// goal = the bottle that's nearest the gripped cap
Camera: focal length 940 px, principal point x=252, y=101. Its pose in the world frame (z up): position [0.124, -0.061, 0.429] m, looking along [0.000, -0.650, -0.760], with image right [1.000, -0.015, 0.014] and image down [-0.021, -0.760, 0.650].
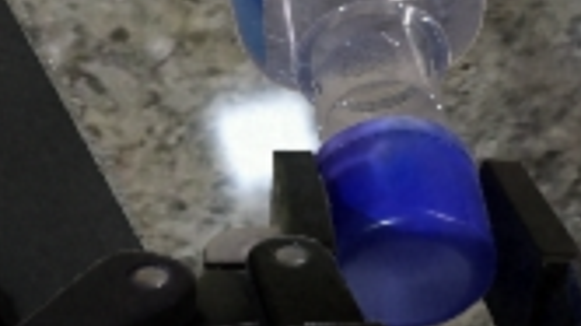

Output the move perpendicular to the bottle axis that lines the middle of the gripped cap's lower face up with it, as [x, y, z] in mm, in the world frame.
[0.8, -2.3, 0.0]
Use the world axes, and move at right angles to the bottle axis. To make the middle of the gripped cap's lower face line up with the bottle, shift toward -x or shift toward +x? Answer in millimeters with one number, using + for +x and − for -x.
0.8
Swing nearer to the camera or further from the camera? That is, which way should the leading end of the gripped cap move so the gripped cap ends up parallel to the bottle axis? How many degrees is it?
Nearer, 0.9°
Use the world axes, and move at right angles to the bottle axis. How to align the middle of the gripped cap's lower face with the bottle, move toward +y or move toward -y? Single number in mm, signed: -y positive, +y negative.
2.3
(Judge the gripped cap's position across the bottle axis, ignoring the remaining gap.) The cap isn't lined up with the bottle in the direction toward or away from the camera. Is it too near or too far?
Too near
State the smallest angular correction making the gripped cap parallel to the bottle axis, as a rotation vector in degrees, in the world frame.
[1, 1, 0]
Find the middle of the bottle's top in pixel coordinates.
x=382, y=125
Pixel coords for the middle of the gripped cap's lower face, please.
x=389, y=179
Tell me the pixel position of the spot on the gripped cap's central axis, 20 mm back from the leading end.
x=404, y=265
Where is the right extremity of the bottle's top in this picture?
x=447, y=114
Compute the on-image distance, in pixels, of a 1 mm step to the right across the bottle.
5.2
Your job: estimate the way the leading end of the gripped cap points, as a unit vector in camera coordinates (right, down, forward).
[0.00, -0.64, 0.77]
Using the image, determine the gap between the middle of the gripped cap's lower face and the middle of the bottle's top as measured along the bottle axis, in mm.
17.0 mm
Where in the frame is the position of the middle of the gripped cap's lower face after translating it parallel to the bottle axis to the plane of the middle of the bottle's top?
x=378, y=117
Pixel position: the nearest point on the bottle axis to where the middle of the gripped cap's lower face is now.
x=393, y=188
